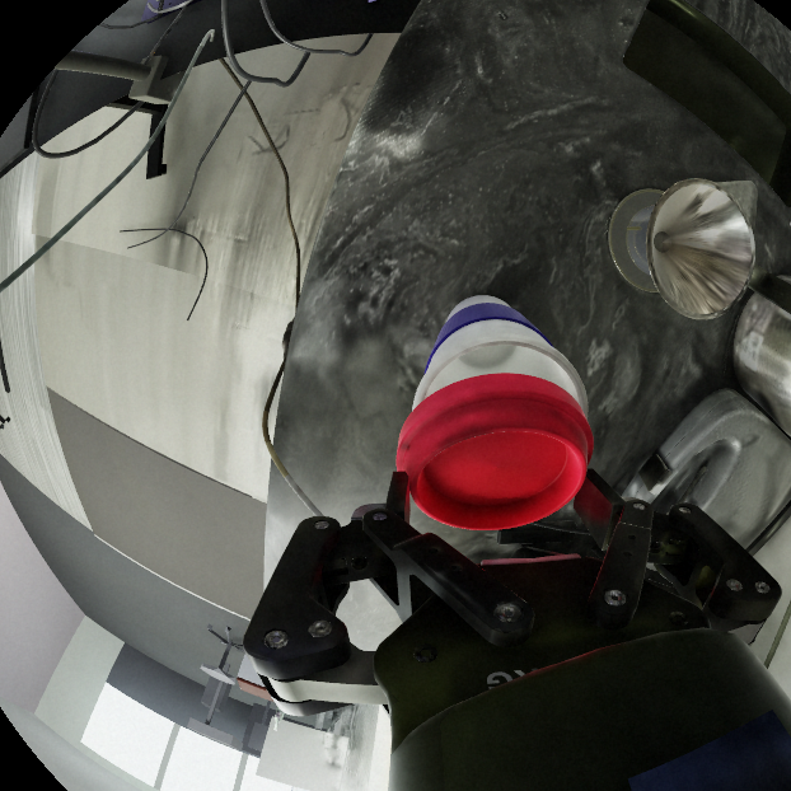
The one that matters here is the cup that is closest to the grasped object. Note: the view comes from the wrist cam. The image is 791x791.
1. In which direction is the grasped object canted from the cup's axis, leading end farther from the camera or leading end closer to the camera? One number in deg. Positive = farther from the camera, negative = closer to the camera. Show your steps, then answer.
Leading end at (494, 448)
20 mm back along its center line: (499, 483)
If it were straight, that would be at (497, 475)
The difference has a component of 9.1 px farther from the camera
At about 1.76 px/mm, that's 9.1 / 1.76 = 5.2 mm
Its tail end leans asin(5.2 / 20) = 15° that way, so its leading end points closer to the camera
=> -15

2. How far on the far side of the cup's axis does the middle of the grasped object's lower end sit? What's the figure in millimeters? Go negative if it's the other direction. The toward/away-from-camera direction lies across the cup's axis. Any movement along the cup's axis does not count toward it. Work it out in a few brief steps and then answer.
Leading end at (494, 448), cup at (502, 424)
Gap along the axis ≈ 12.6 mm
Pushed straight on, it lands at (492, 434)
Its miss has a component of 8.6 px farther from the camera
Scale that way ≈ 1.7 px/mm
Offset = 8.6 / 1.7 = 5.1 mm
=> 5.1
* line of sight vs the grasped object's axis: 50°
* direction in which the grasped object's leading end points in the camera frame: [-0.02, -0.71, 0.71]
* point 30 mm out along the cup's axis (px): (508, 460)
